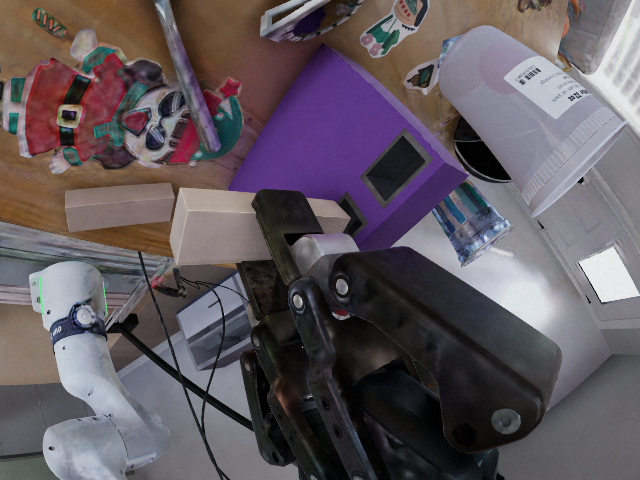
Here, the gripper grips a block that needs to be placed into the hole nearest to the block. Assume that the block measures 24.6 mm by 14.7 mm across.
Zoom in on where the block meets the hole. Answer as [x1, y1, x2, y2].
[120, 100, 420, 400]
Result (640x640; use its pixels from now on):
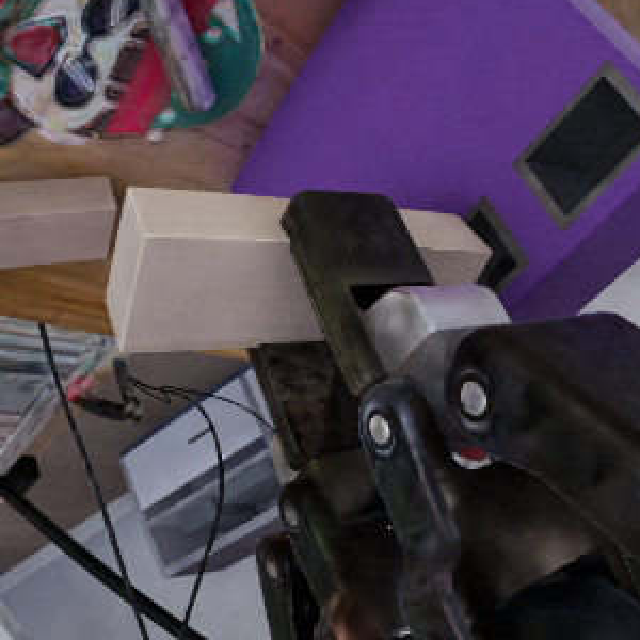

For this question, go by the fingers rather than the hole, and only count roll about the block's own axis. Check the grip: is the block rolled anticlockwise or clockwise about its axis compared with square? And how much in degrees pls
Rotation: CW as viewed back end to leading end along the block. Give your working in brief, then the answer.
Across its leading end, its midline runs from (428, 316) to (474, 232)
Square in the fingers, that would run from (422, 306) to (482, 242)
So it's rolled about 15° anticlockwise
=> Anticlockwise, 15 degrees

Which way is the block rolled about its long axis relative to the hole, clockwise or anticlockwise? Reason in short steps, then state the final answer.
Across its leading end, its midline runs from (428, 316) to (474, 232)
Matched to the hole, that would run from (423, 307) to (481, 241)
So it's rolled about 14° anticlockwise
=> Anticlockwise

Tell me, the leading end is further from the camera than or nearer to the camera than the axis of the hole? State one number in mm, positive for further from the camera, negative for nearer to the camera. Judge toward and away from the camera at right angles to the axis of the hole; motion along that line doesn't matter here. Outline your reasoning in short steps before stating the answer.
Leading end at (451, 275), hole at (463, 272)
Gap along the axis ≈ 6.9 mm
Pushed straight in, it lands at (469, 275)
Its miss has a component of 5.9 px nearer to the camera
Scale that way ≈ 3.24 px/mm
Offset = 5.9 / 3.24 = 1.8 mm
=> -1.8

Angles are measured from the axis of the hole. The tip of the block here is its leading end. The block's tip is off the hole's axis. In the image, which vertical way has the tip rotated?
Down

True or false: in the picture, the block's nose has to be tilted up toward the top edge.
True

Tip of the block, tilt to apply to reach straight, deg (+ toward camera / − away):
-6°
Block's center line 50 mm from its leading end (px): (252, 272)
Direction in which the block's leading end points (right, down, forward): [0.76, -0.01, 0.66]
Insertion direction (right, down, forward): [0.68, -0.04, 0.73]
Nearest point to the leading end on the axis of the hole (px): (445, 272)
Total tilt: 6 degrees
